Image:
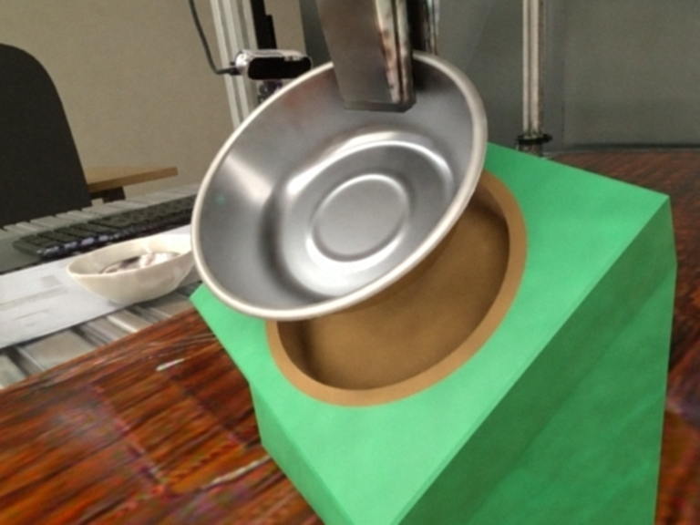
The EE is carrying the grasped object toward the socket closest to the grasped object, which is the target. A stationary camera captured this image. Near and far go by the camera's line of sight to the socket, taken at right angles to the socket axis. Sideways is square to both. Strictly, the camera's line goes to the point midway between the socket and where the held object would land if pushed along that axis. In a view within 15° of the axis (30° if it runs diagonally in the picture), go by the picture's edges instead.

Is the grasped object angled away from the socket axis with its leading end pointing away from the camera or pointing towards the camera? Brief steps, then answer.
If it were straight, the grasped object would be seen about 51° from end-on
It's seen about 43° from end-on
Its rear end leans 51 - 43 = 8° towards the camera, so its leading end points away from the camera
So: away

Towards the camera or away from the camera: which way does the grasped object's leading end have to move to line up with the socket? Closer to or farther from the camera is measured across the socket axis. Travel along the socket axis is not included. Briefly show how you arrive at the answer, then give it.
Leading end at (359, 217), socket at (380, 266)
Gap along the axis ≈ 9.1 mm
Pushed straight in, it lands at (375, 237)
Its miss has a component of 25.5 px away from the camera
Scale that way ≈ 2.55 px/mm
Offset = 25.5 / 2.55 = 10.0 mm
So: towards
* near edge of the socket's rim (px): (450, 353)
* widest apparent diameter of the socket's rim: 261 px
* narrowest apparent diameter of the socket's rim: 187 px
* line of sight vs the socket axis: 45°
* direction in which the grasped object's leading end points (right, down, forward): [0.43, 0.48, 0.77]
